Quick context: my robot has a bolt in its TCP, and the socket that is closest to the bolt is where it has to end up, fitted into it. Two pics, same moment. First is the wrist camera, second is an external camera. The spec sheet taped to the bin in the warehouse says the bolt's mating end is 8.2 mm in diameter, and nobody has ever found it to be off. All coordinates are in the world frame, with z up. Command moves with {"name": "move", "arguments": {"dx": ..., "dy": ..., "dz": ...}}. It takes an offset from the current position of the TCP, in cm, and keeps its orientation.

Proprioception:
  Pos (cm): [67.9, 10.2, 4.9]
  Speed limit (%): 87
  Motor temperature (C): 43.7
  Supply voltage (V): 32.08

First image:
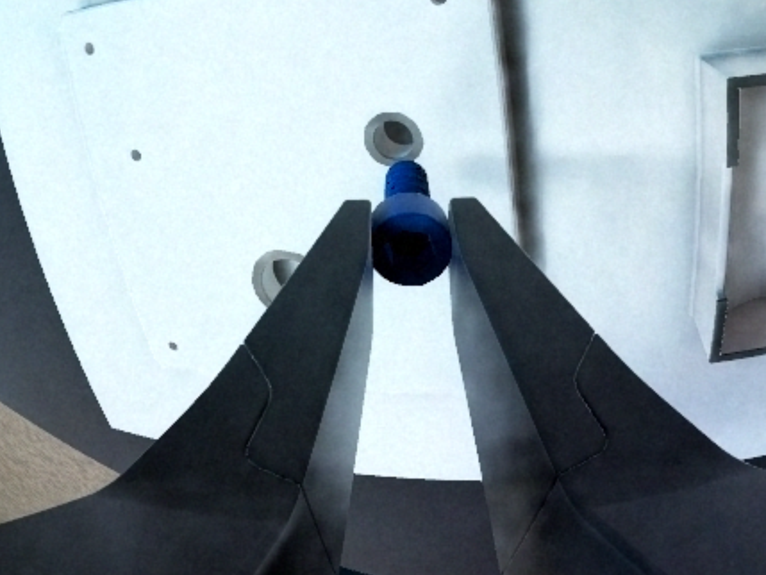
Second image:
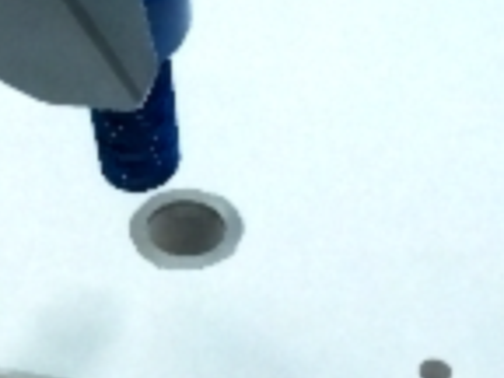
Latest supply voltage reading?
32.08 V
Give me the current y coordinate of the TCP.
10.2 cm
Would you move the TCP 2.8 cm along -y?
{"name": "move", "arguments": {"dx": 0.0, "dy": -2.8, "dz": 0.0}}
